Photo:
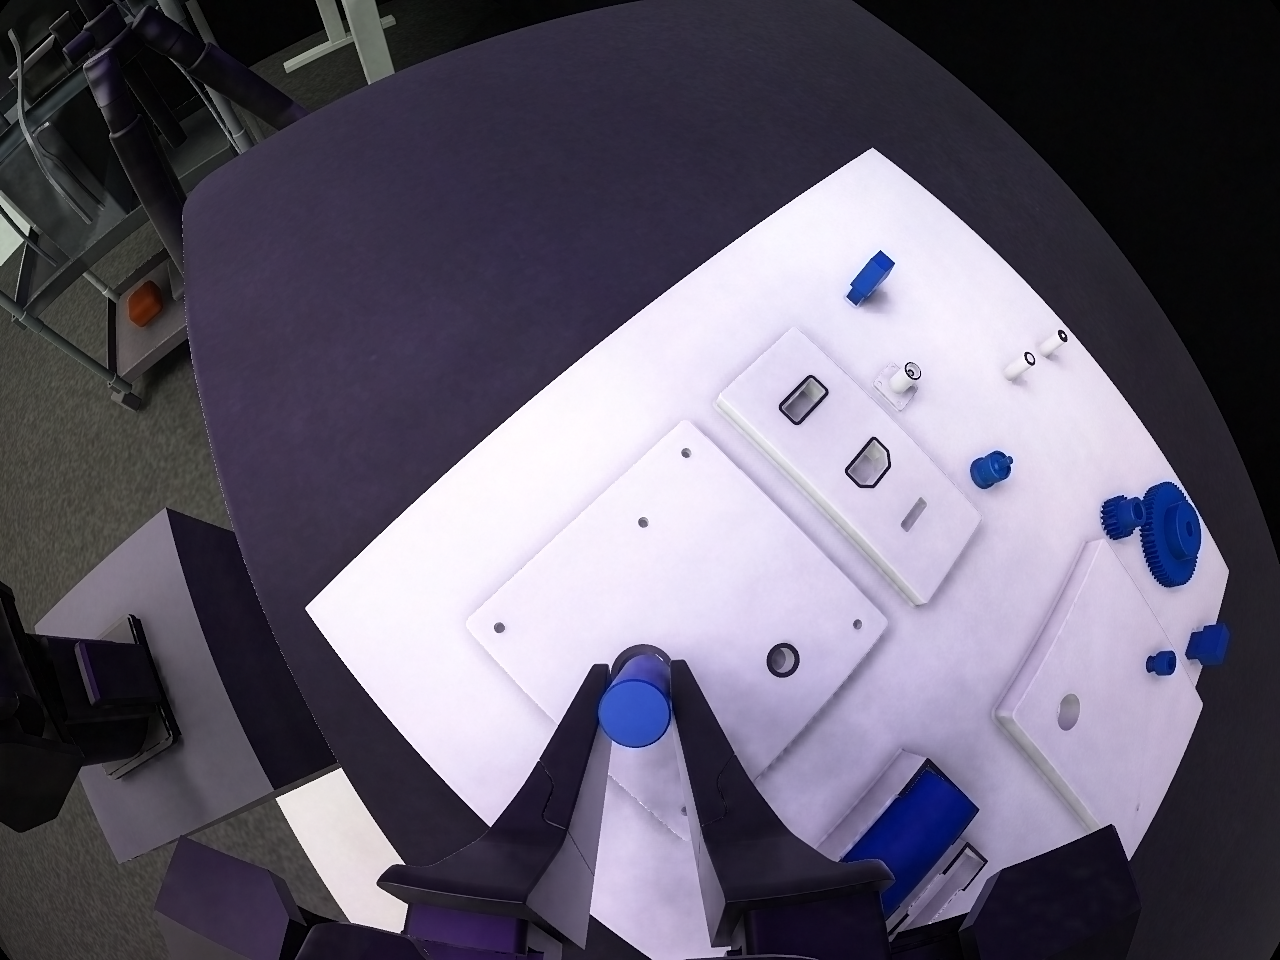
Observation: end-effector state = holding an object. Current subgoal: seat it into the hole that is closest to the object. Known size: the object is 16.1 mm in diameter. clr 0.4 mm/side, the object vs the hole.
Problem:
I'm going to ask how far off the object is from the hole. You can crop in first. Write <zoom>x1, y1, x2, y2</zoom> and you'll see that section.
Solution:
<zoom>580, 610, 710, 740</zoom>
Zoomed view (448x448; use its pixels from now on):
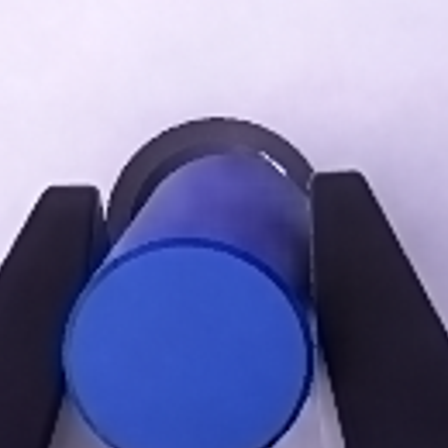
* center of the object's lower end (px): (228, 241)
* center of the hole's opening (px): (218, 227)
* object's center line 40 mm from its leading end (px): (197, 331)
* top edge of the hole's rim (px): (218, 141)
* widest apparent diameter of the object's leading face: 180 px
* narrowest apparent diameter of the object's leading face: 173 px
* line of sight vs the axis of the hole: 6.6°
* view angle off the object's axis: 9.6°
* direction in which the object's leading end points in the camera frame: [0.06, 0.21, 0.98]
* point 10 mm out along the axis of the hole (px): (226, 236)
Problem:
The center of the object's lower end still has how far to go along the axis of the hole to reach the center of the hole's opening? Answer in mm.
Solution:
Unclear from nearly end-on: probably 0 to 18 mm. A side view would settle it.
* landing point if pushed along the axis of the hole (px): (215, 227)
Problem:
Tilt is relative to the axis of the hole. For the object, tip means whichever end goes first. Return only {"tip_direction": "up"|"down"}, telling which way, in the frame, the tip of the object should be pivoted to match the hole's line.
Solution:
{"tip_direction": "down"}
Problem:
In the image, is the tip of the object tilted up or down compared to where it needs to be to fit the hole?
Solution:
up
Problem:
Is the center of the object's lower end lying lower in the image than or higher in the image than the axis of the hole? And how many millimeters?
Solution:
0.0 mm
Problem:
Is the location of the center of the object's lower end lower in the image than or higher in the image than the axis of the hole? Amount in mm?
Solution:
0.0 mm
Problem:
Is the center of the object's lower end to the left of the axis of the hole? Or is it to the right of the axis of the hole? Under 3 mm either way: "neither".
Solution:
neither
